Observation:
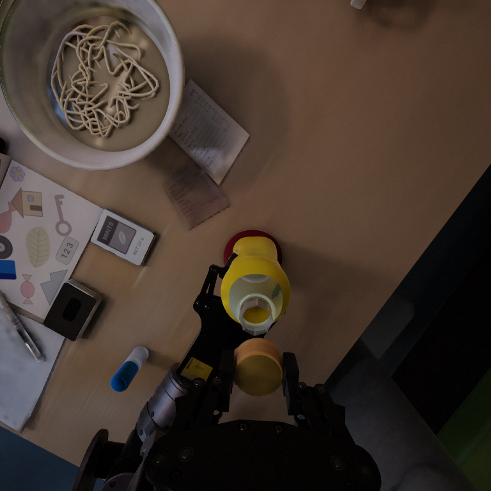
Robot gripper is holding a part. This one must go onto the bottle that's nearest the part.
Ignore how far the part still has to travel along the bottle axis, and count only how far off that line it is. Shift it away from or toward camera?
Toward
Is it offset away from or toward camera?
Away
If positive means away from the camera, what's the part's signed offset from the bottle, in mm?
+12.7 mm
